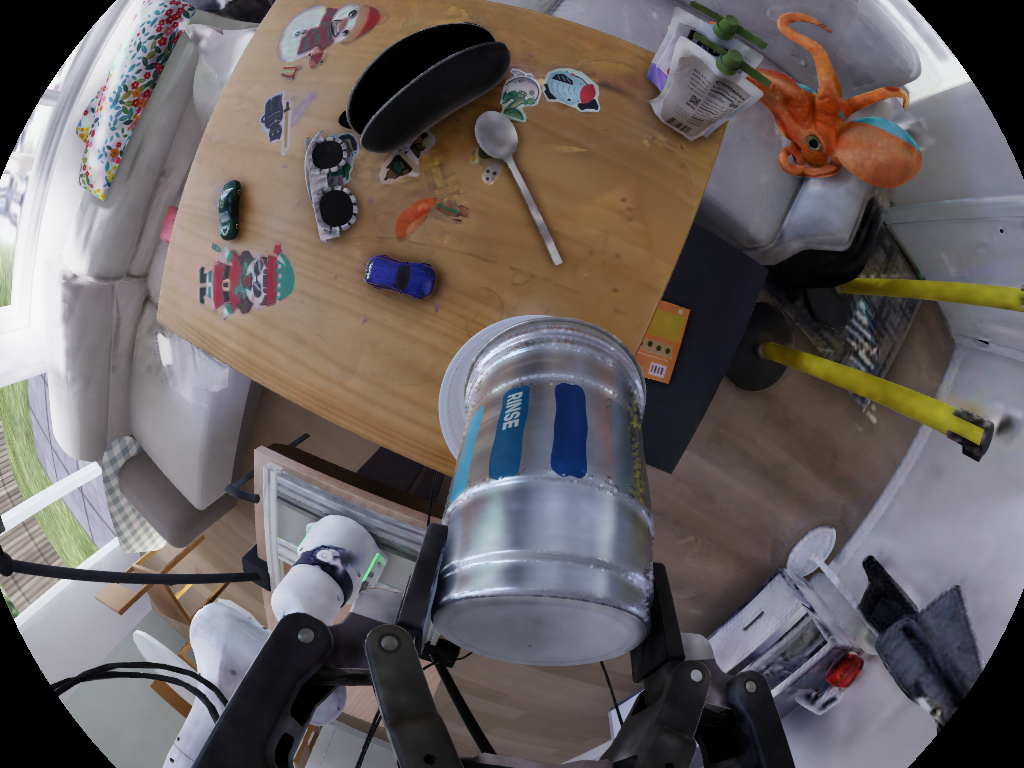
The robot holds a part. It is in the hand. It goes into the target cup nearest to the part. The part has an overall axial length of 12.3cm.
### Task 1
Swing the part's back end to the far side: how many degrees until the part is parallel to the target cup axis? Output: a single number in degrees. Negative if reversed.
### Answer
-18
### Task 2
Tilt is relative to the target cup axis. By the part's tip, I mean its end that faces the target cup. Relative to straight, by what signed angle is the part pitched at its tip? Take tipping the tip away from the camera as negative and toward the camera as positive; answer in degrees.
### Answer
+18°
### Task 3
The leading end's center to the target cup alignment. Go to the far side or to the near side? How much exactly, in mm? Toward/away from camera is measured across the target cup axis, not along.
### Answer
14.3 mm to the far side
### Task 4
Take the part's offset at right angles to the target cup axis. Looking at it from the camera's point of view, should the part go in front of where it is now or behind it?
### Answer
behind
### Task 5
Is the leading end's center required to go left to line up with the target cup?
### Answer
yes
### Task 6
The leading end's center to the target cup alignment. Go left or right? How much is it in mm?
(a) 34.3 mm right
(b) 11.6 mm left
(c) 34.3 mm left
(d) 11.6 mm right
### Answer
b
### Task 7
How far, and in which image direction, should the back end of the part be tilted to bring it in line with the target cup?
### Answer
5° to the right
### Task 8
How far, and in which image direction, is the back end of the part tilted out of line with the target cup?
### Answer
5° to the left
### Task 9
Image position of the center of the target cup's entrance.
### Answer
(534, 414)
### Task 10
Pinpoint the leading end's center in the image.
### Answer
(554, 401)
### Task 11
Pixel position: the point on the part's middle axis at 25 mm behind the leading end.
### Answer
(553, 432)
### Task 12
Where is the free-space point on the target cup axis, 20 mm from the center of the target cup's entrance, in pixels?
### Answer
(534, 426)
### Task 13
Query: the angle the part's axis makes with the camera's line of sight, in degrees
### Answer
35
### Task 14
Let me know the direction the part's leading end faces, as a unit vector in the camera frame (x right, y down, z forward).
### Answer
[0.11, -0.54, 0.84]
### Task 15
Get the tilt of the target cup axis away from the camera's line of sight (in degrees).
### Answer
19
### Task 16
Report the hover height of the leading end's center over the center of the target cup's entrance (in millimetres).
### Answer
23.3
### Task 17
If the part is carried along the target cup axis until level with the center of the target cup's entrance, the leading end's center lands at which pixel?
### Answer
(552, 390)
